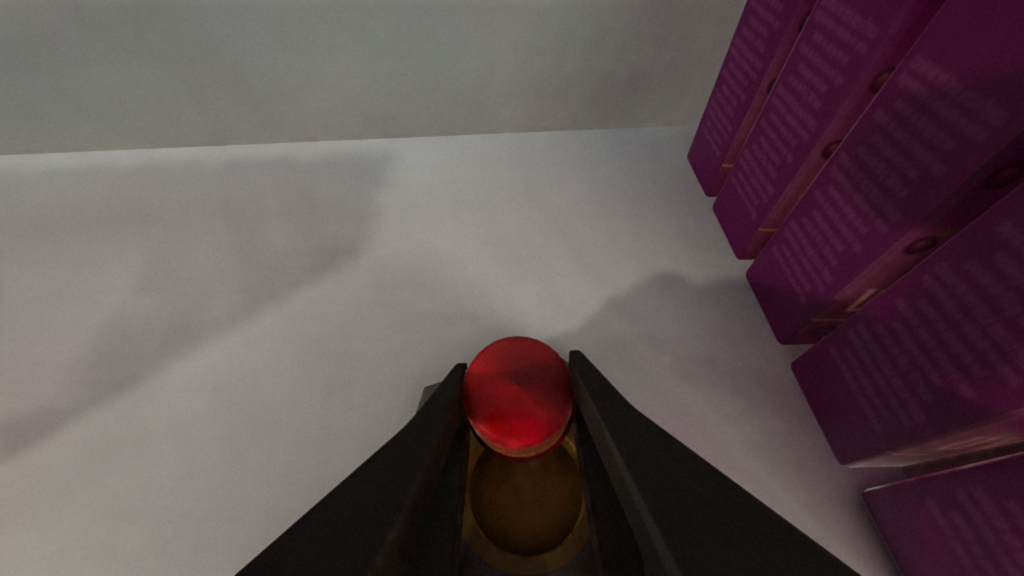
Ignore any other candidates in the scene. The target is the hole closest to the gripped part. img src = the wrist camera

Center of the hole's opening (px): (525, 480)
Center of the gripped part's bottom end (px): (520, 404)
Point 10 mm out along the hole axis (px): (525, 473)
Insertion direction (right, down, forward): [0.03, 0.59, 0.80]
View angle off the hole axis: 9°
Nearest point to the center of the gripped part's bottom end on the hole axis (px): (525, 475)
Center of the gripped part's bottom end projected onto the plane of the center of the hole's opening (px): (520, 412)

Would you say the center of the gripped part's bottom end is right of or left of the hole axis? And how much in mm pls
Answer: Left, 1.2 mm

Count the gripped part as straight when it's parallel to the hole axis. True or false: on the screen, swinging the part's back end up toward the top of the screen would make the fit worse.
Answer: False

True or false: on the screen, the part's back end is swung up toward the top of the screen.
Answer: False

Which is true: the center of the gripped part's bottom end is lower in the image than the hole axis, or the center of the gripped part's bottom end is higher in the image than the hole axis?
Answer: Higher

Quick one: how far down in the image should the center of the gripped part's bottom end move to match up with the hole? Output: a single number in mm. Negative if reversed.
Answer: 20.1
